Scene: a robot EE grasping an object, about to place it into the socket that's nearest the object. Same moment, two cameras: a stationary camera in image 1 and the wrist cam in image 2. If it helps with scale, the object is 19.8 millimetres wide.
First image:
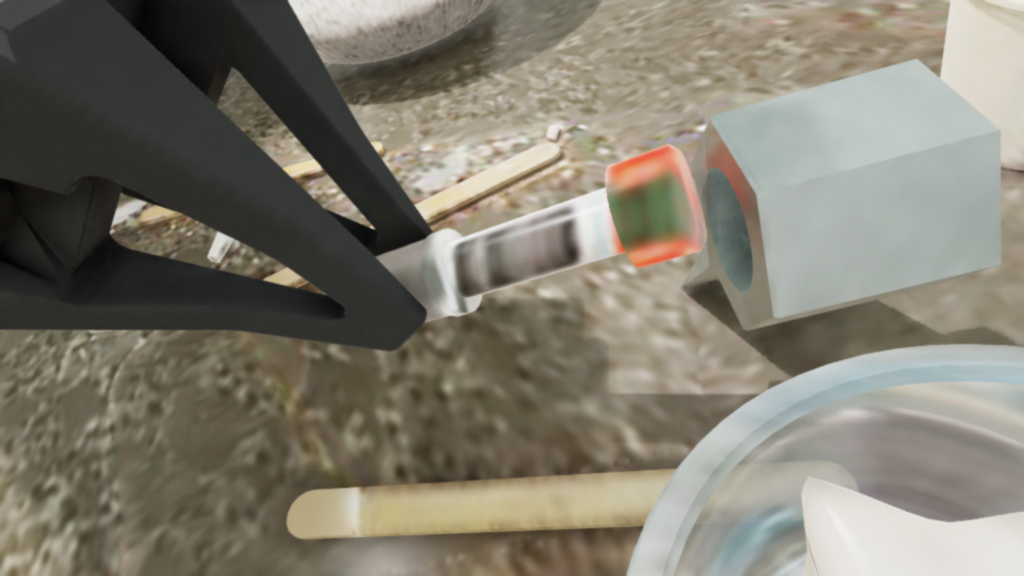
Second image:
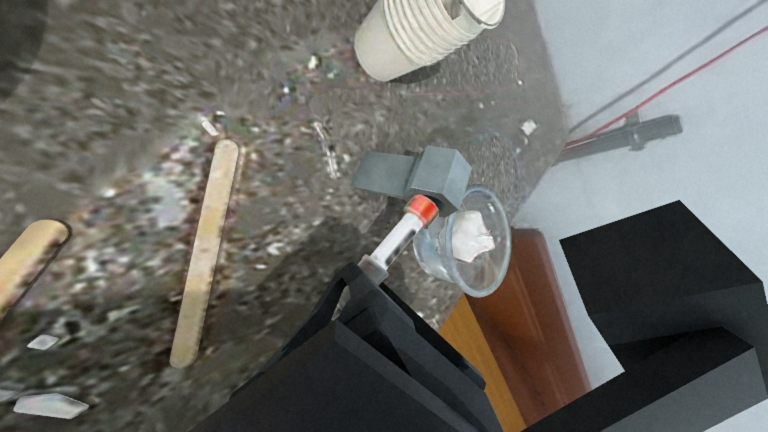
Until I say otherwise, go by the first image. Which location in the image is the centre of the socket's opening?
(727, 230)
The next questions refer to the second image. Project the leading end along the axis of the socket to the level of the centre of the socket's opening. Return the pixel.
(429, 198)
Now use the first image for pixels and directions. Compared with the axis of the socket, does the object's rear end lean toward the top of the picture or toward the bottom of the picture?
Down
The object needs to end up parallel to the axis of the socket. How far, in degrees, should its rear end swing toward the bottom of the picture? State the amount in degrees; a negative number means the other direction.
-3
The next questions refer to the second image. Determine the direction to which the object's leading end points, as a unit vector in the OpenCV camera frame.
[0.64, -0.73, 0.23]
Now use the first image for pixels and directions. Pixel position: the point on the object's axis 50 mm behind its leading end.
(459, 270)
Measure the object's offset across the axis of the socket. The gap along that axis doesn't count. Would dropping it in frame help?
Yes
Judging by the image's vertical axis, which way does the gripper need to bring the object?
Down
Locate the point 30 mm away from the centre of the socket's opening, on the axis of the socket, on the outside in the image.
(562, 272)
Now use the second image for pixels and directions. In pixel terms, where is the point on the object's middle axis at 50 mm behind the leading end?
(377, 264)
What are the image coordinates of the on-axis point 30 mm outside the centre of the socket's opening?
(415, 244)
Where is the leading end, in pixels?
(427, 203)
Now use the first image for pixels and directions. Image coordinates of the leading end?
(692, 195)
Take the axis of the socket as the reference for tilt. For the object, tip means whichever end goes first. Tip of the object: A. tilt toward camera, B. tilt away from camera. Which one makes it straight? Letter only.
B
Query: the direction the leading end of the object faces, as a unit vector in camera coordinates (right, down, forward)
[0.87, -0.26, -0.42]
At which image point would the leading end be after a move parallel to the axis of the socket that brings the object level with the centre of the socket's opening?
(715, 189)
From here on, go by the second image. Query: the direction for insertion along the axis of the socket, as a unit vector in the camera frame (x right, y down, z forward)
[0.35, -0.87, 0.34]
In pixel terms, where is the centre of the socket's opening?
(429, 203)
